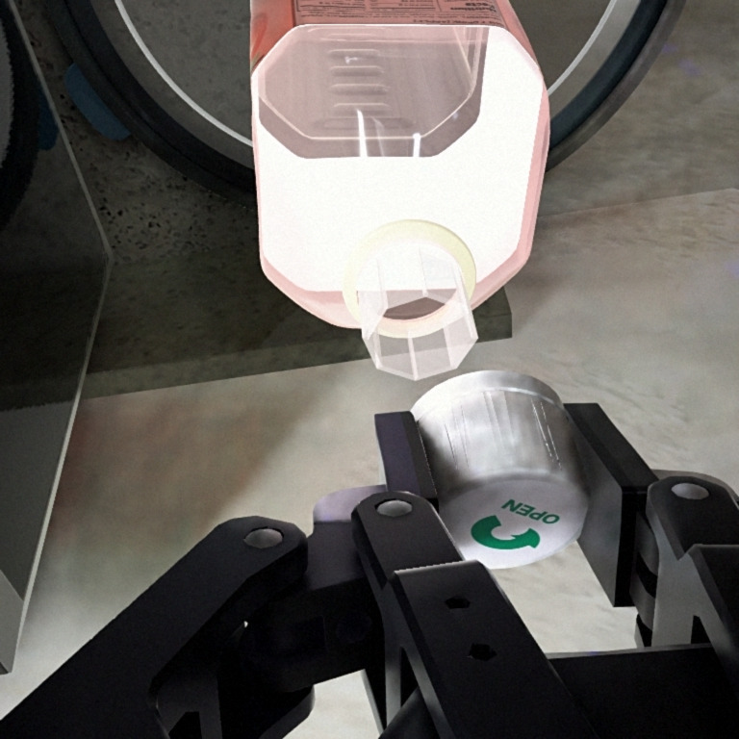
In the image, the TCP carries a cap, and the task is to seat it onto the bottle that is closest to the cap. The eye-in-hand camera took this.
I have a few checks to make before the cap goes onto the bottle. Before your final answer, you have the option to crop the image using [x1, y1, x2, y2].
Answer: [170, 160, 610, 600]
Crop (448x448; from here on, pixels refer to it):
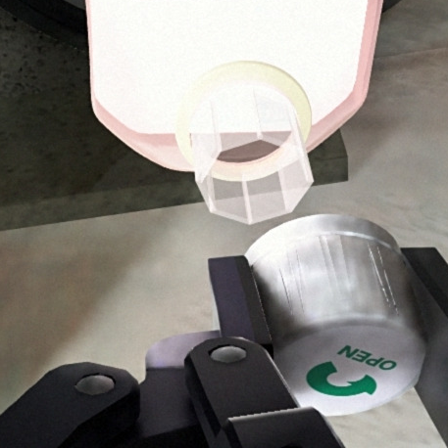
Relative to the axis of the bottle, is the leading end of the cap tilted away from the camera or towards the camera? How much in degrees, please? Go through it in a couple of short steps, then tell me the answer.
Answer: Leading end at (318, 269)
20 mm back along its center line: (336, 357)
If it were straight, that would be at (336, 352)
The difference has a component of 4.4 px away from the camera
At about 3.61 px/mm, that's 4.4 / 3.61 = 1.2 mm
Its tail end leans asin(1.2 / 20) = 3° that way, so its leading end points towards the camera
Final answer: Towards, 3 deg
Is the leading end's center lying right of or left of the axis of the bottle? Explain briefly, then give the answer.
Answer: Leading end at (318, 269), bottle at (255, 181)
Gap along the axis ≈ 29.8 mm
Pushed straight on, it lands at (295, 169)
Its miss has a component of 41.5 px right
Scale that way ≈ 4.7 px/mm
Offset = 41.5 / 4.7 = 8.8 mm
Final answer: Right
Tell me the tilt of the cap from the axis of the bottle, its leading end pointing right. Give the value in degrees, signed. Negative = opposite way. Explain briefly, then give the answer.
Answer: Leading end at (318, 269)
20 mm back along its center line: (336, 357)
If it were straight, that would be at (336, 352)
The difference has a component of 1.3 px left
At about 5.84 px/mm, that's 1.3 / 5.84 = 0.2 mm
Its tail end leans asin(0.2 / 20) = 1° that way, so its leading end points right
Final answer: 1
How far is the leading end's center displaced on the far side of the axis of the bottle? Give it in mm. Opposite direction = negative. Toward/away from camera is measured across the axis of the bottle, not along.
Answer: -1.0
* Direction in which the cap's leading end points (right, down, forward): [-0.07, -0.71, 0.70]
